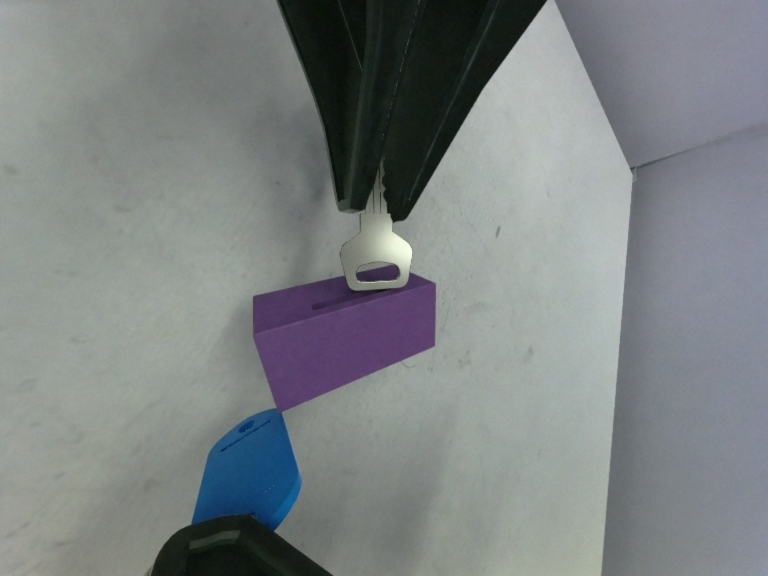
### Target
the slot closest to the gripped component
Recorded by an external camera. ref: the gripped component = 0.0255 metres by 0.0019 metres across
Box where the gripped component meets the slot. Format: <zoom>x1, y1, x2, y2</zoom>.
<zoom>290, 130, 480, 320</zoom>
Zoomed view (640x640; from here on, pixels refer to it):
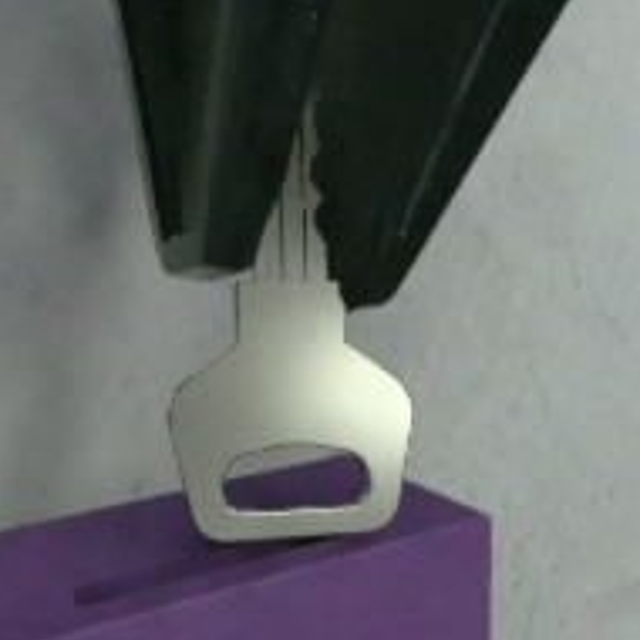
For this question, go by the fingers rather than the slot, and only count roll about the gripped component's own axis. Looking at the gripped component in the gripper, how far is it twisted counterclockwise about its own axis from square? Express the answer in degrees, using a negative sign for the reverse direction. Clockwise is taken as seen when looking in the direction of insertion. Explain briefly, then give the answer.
Across its leading end, its midline runs from (198,543) to (390,529)
Square in the fingers, that would run from (205,547) to (379,526)
So it's rolled about 15° clockwise
Final answer: -15
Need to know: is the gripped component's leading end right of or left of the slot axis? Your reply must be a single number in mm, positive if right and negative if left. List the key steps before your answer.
Leading end at (298,536), slot at (211,561)
Gap along the axis ≈ 1.3 mm
Pushed straight in, it lands at (298,547)
Its miss has a component of 88.1 px right
Scale that way ≈ 9.71 px/mm
Offset = 88.1 / 9.71 = 9.1 mm
Final answer: 9.1
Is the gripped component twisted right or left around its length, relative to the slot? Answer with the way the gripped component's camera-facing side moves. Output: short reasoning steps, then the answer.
Across its leading end, its midline runs from (198,543) to (390,529)
Matched to the slot, that would run from (203,547) to (381,527)
So it's rolled about 12° left
Final answer: Left
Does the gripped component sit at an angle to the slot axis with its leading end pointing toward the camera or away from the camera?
Toward
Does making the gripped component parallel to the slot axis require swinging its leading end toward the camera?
No
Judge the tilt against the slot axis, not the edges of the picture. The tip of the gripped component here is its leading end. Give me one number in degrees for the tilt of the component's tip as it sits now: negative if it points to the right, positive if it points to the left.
+4°
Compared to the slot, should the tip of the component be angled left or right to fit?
Right.
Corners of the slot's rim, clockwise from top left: (68,590), (321,523), (342,535), (78,607)
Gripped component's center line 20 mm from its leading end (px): (291,339)
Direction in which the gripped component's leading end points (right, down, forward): [0.03, 0.99, 0.15]
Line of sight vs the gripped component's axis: 81 degrees
